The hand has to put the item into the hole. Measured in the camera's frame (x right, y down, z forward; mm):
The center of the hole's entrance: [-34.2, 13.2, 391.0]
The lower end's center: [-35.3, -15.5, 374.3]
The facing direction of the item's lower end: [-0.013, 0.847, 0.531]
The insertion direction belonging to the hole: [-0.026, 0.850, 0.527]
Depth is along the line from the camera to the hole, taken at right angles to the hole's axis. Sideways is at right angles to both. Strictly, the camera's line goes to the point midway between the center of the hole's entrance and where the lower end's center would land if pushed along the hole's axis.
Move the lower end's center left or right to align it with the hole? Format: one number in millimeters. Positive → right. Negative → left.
+2

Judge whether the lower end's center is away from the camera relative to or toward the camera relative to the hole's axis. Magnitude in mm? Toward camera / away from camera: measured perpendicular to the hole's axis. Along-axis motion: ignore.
1 mm away

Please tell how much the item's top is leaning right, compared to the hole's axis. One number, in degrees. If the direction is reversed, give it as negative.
-1
